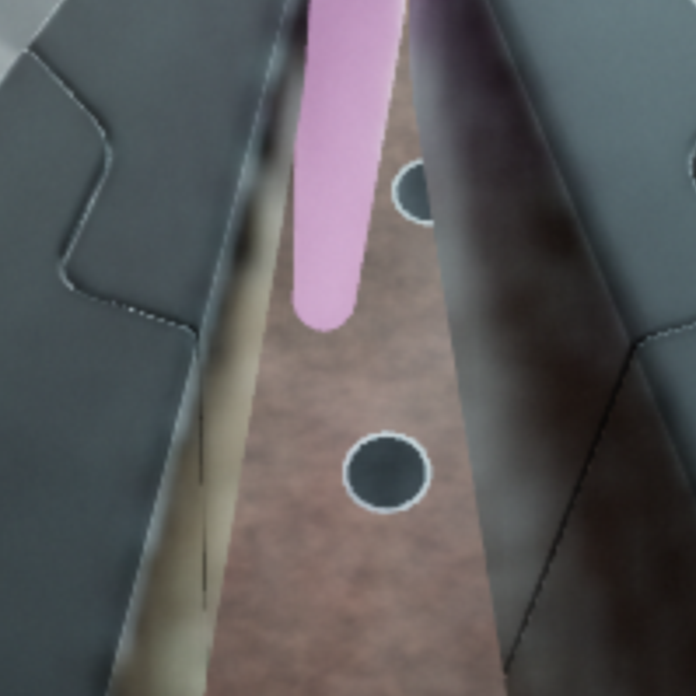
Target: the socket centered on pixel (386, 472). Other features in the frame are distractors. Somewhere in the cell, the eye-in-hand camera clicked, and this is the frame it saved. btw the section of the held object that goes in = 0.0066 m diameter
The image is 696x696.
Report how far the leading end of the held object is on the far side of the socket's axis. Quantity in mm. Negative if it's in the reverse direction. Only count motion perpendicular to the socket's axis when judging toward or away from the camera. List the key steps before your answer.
Leading end at (323, 306), socket at (386, 472)
Gap along the axis ≈ 12.9 mm
Pushed straight in, it lands at (331, 376)
Its miss has a component of 100.1 px away from the camera
Scale that way ≈ 9.72 px/mm
Offset = 100.1 / 9.72 = 10.3 mm
Final answer: 10.3
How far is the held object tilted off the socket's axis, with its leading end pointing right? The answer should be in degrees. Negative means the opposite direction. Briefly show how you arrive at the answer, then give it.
Leading end at (323, 306)
30 mm back along its center line: (341, 109)
If it were straight, that would be at (299, 97)
The difference has a component of 40.6 px right
At about 13.67 px/mm, that's 40.6 / 13.67 = 3.0 mm
Its rear end leans asin(3.0 / 30) = 6° that way, so its leading end points left
Final answer: -6
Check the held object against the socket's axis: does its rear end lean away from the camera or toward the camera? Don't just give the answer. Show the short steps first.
If it were straight, the held object would be seen about 31° from end-on
It's seen about 29° from end-on
Its rear end leans 31 - 29 = 2° toward the camera, so its leading end points away from the camera
Final answer: Toward
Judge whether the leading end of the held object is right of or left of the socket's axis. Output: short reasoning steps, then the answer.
Leading end at (323, 306), socket at (386, 472)
Gap along the axis ≈ 12.9 mm
Pushed straight in, it lands at (331, 376)
Its miss has a component of 46.2 px left
Scale that way ≈ 10.89 px/mm
Offset = 46.2 / 10.89 = 4.2 mm
Final answer: Left
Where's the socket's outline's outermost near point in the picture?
(390, 508)
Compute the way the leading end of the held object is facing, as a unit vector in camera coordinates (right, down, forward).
[-0.06, 0.49, 0.87]
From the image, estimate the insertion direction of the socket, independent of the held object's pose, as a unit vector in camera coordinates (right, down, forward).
[0.04, 0.52, 0.85]
